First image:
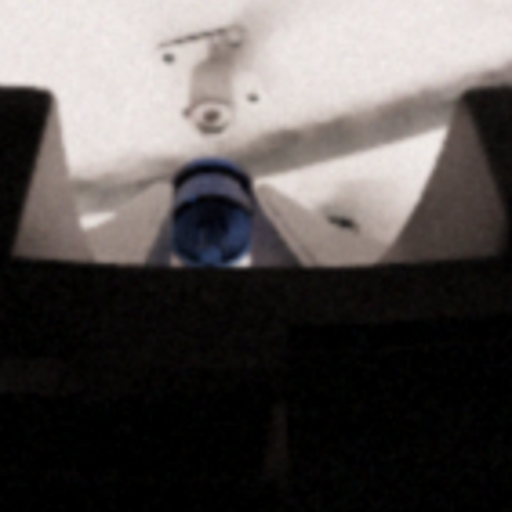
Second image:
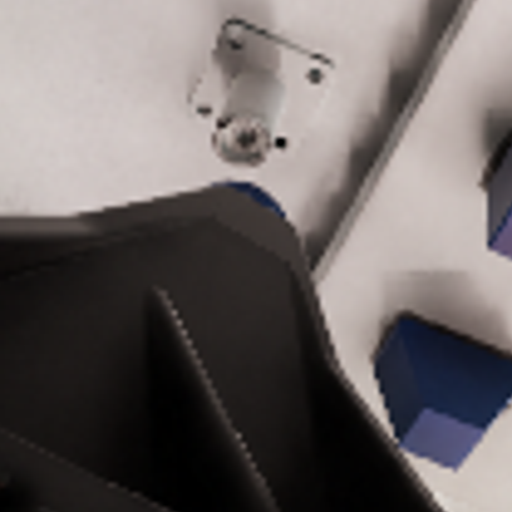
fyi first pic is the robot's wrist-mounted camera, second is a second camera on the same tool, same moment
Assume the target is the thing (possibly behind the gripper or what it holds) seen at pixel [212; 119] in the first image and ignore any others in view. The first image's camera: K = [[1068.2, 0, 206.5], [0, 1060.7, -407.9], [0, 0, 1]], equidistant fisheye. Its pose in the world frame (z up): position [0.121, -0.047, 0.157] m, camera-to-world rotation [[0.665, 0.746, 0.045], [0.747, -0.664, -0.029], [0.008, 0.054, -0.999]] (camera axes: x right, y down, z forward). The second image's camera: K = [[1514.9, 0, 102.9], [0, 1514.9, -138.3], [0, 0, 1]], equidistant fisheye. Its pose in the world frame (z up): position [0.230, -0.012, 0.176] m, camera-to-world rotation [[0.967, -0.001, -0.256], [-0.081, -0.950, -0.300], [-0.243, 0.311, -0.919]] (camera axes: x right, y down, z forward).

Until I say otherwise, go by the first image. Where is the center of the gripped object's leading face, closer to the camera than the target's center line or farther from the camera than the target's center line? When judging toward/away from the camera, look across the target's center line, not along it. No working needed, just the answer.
farther

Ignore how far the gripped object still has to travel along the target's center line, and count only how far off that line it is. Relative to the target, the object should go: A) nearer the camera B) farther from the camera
A

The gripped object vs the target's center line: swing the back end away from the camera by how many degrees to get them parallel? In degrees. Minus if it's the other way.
12

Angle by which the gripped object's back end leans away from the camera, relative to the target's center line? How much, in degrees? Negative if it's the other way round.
-12

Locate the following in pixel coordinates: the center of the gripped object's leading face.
x=210, y=195

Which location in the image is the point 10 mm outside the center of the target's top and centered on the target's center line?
x=212, y=150

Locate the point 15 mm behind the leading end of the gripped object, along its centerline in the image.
x=211, y=234

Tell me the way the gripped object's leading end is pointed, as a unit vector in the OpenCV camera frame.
[-0.01, 0.15, 0.99]

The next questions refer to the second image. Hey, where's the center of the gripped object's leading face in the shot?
x=238, y=230

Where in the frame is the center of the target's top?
x=241, y=143

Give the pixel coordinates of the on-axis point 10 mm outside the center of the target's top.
x=229, y=179

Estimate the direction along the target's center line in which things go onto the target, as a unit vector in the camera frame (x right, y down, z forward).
[0.24, -0.31, 0.92]

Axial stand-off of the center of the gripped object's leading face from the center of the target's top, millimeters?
17.8 mm

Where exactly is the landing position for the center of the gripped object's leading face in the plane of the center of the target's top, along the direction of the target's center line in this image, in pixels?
x=260, y=161

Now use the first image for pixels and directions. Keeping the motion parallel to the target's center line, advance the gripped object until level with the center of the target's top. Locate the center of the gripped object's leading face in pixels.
x=209, y=137
